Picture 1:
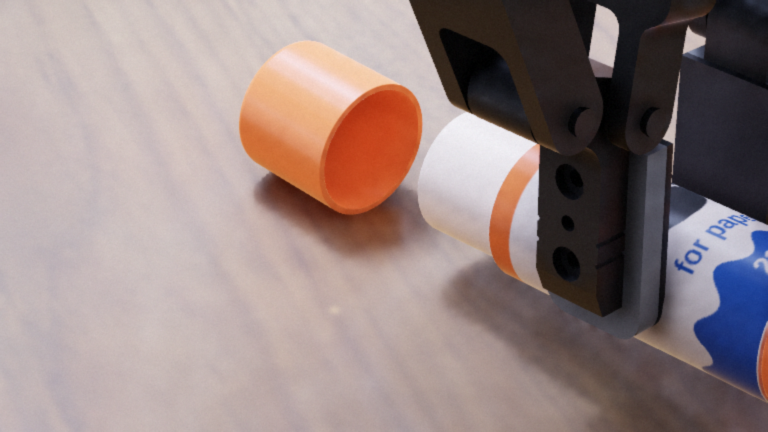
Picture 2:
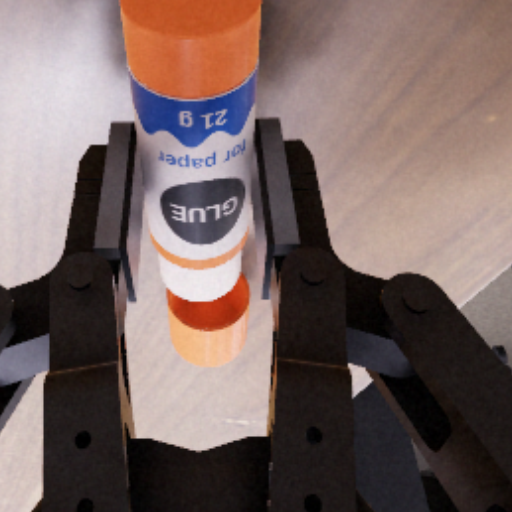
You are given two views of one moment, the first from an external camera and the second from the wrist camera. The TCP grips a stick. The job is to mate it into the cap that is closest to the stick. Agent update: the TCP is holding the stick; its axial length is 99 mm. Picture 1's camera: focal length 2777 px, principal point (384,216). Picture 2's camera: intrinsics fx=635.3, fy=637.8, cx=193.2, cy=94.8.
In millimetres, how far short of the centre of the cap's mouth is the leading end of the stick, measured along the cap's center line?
22.4 mm

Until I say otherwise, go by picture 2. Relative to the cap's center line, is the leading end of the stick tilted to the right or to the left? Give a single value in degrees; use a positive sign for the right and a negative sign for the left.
0.6

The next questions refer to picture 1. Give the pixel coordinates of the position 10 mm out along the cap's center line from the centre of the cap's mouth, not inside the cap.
(407,169)

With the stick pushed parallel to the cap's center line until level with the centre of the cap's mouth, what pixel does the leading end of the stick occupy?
(382,125)

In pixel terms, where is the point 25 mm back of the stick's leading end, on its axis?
(559,215)

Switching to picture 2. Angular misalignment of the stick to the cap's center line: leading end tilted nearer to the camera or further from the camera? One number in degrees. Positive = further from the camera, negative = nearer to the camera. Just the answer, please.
3.4

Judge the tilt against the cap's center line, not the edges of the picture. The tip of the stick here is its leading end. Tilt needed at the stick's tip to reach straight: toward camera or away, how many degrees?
Toward, 3.4°

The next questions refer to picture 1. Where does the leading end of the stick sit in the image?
(463,170)

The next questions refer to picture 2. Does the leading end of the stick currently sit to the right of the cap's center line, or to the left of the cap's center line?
Left

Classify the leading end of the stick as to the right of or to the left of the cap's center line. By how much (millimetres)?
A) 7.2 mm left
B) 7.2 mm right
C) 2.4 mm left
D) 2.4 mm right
C

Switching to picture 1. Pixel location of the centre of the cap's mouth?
(372,149)

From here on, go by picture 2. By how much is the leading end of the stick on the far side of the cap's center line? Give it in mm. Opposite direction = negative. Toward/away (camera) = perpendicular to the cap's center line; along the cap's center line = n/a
-4.6

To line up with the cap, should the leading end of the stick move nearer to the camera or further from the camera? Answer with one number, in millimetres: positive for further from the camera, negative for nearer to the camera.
4.6

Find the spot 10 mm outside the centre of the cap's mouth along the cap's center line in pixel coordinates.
(208,274)

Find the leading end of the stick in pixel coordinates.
(200,264)

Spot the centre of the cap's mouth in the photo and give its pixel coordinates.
(208,292)

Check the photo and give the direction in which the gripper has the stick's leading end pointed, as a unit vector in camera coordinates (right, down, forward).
[0.03, 0.72, 0.69]

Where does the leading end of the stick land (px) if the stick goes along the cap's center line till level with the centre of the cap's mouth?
(201,304)

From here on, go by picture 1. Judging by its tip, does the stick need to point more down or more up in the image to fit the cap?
up

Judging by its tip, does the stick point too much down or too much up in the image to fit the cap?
down
